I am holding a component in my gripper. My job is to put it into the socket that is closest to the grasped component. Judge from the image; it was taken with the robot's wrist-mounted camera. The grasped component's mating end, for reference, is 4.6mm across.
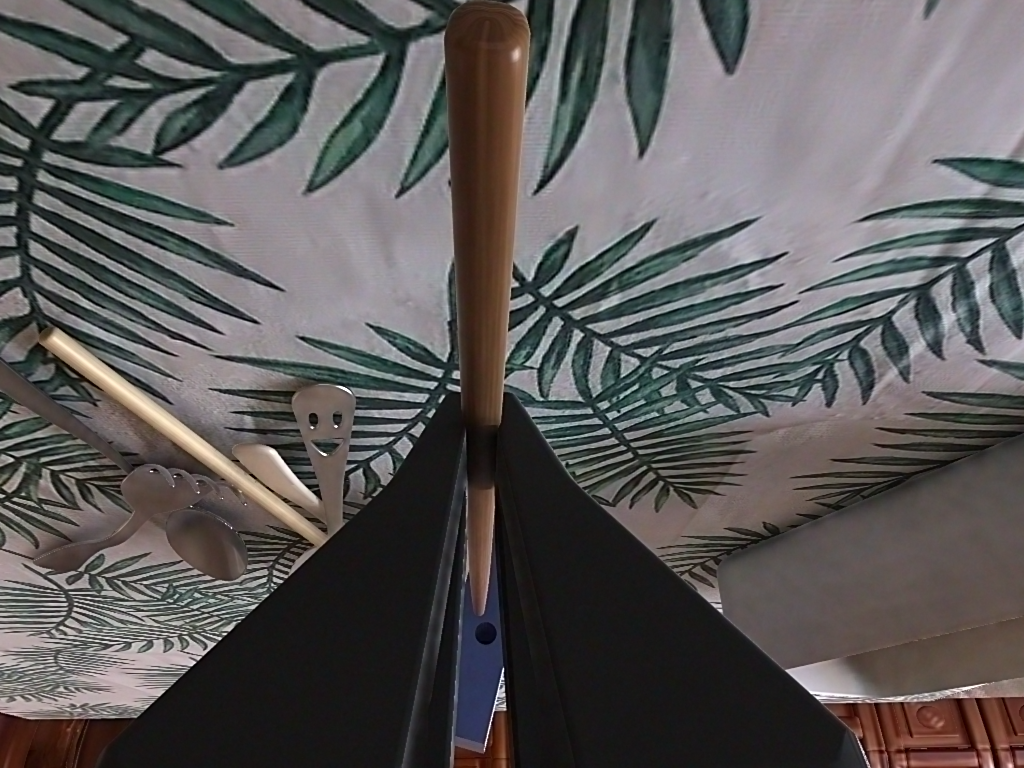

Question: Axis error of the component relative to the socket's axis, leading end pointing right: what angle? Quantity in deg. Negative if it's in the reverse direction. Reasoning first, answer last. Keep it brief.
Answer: Leading end at (478, 611)
50 mm back along its center line: (479, 579)
If it were straight, that would be at (480, 565)
The difference has a component of 0.8 px left
At about 3.63 px/mm, that's 0.8 / 3.63 = 0.2 mm
Its rear end leans asin(0.2 / 50) = 0° that way
Answer: 0

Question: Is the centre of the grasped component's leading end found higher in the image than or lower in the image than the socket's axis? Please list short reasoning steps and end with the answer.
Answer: Leading end at (478, 611), socket at (485, 633)
Gap along the axis ≈ 4.9 mm
Pushed straight in, it lands at (478, 614)
Its miss has a component of 18.5 px up in the image
Scale that way ≈ 3.02 px/mm
Offset = 18.5 / 3.02 = 6.1 mm
Answer: Higher

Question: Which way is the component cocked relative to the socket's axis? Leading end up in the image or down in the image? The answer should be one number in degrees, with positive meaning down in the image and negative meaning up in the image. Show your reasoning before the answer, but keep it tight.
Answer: Leading end at (478, 611)
50 mm back along its center line: (479, 579)
If it were straight, that would be at (480, 565)
The difference has a component of 14.5 px down in the image
At about 3.59 px/mm, that's 14.5 / 3.59 = 4.0 mm
Its rear end leans asin(4.0 / 50) = 5° that way, so its leading end points up in the image
Answer: -5
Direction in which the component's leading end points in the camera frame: [-0.04, 0.46, 0.89]
